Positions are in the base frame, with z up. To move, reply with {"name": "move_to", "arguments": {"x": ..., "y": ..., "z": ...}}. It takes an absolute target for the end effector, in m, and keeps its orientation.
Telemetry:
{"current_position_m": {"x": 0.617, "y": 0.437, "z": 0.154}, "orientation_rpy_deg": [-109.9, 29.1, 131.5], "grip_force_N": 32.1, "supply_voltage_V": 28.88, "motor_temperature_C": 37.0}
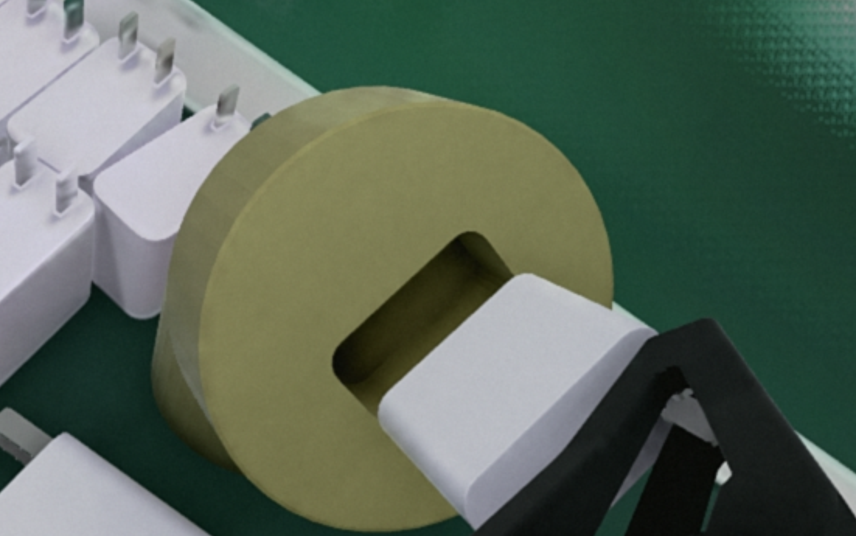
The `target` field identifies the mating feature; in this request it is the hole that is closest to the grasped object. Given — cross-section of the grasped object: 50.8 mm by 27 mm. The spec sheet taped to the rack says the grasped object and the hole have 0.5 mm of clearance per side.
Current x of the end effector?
0.617
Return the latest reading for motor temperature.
37.0 C
